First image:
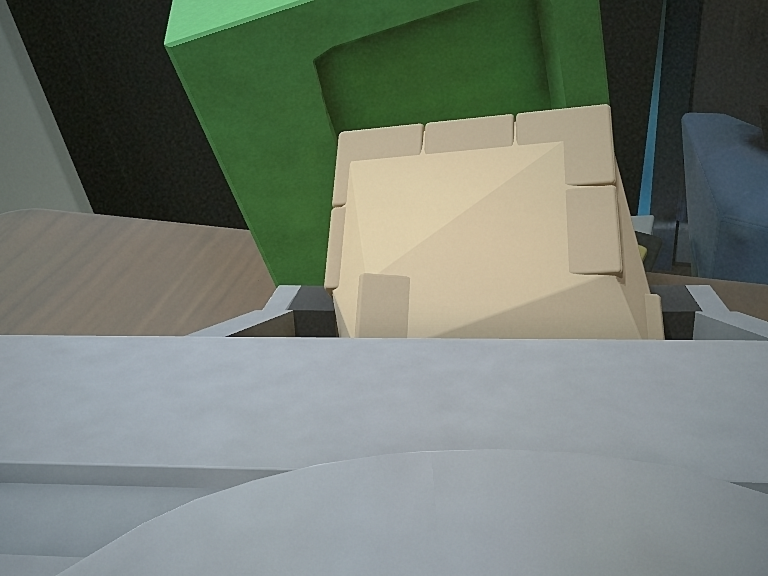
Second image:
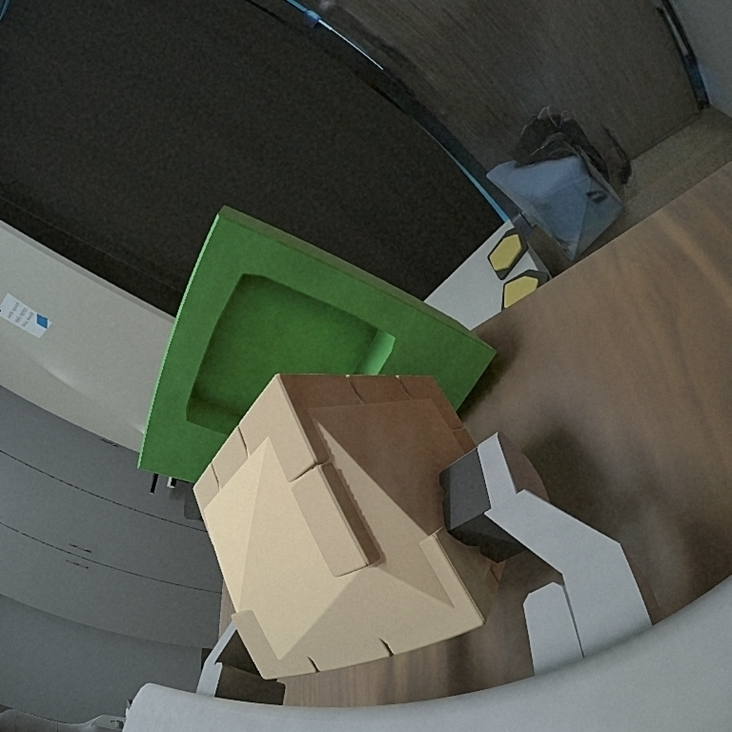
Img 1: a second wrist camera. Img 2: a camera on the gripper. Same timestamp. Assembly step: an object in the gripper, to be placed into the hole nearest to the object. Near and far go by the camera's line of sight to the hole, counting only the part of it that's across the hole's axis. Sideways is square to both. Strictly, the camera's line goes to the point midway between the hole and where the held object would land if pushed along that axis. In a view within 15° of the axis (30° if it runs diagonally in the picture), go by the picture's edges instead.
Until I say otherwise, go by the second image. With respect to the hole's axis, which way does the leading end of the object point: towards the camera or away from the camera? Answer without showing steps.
towards
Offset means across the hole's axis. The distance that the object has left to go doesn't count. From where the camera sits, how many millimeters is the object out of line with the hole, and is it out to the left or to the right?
2.4 mm, to the right
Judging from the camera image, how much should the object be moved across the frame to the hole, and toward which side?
2.4 mm toward the left
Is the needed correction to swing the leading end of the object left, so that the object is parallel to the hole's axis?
no
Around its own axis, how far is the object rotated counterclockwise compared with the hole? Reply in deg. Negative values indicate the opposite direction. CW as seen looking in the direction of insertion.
0
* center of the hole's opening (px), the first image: [452, 126]
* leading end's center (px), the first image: [486, 189]
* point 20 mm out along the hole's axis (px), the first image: [469, 164]
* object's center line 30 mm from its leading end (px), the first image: [486, 309]
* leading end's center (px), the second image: [311, 433]
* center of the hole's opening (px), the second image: [288, 379]
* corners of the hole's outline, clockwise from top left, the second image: [240, 266], [400, 335], [325, 458], [181, 422]
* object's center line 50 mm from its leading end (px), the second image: [396, 599]
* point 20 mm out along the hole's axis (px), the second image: [297, 415]
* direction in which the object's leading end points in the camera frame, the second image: [-0.45, -0.79, 0.42]
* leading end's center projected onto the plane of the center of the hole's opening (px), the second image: [294, 378]
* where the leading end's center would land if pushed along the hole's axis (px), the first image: [459, 131]
